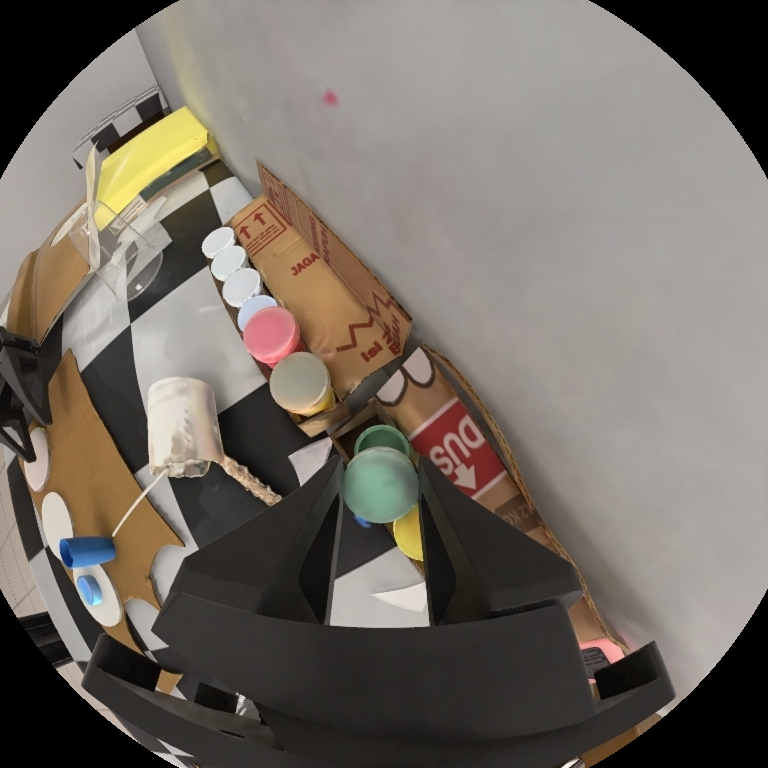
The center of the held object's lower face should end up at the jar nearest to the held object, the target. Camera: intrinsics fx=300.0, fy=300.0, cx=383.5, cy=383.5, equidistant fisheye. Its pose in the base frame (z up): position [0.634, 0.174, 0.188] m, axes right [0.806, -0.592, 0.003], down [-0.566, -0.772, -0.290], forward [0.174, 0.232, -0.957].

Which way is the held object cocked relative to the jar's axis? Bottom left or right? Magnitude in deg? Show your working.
Bottom at (380, 482)
10 mm back along its center line: (380, 489)
If it were straight, that would be at (380, 482)
The difference has a component of 0.0 px right
At about 2.62 px/mm, that's 0.0 / 2.62 = 0.0 mm
Its tail end leans asin(0.0 / 10) = 0° that way
Answer: 0°

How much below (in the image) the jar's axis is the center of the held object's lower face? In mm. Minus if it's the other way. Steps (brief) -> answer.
Bottom at (380, 482), jar at (381, 451)
Gap along the axis ≈ 11.0 mm
Pushed straight on, it lands at (380, 481)
Its miss has a component of 29.5 px toward the bottom of the picture
Scale that way ≈ 2.18 px/mm
Offset = 29.5 / 2.18 = 13.5 mm
Answer: +13.5

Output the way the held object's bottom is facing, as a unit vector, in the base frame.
[0.15, 0.20, -0.97]

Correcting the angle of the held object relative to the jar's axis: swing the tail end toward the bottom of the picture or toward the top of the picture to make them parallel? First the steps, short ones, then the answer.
Bottom at (380, 482)
10 mm back along its center line: (380, 489)
If it were straight, that would be at (380, 482)
The difference has a component of 6.4 px toward the bottom of the picture
At about 2.57 px/mm, that's 6.4 / 2.57 = 2.5 mm
Its tail end leans asin(2.5 / 10) = 14° that way, so its bottom points toward the top of the picture
Answer: Up

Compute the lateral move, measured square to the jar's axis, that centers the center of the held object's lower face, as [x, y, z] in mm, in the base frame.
[8.3, 10.7, 0.0]

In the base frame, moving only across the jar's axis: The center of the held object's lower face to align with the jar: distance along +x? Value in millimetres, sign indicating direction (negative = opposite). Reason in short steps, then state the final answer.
Move right ≈ 0.4 mm, along [0.81, -0.59, 0.00]
Move toward the bottom of the picture ≈ -13.5 mm, along [-0.59, -0.81, 0.00]
x: 0.4 × 0.81 + -13.5 × -0.59 = 8.3 mm
Answer: +8.3

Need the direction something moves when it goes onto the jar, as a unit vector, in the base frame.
[0.00, 0.00, -1.00]

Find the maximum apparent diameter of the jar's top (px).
55

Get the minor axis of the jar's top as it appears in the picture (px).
54

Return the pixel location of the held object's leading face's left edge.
(343, 481)

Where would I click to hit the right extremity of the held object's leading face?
(417, 481)

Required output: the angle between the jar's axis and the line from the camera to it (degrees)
4
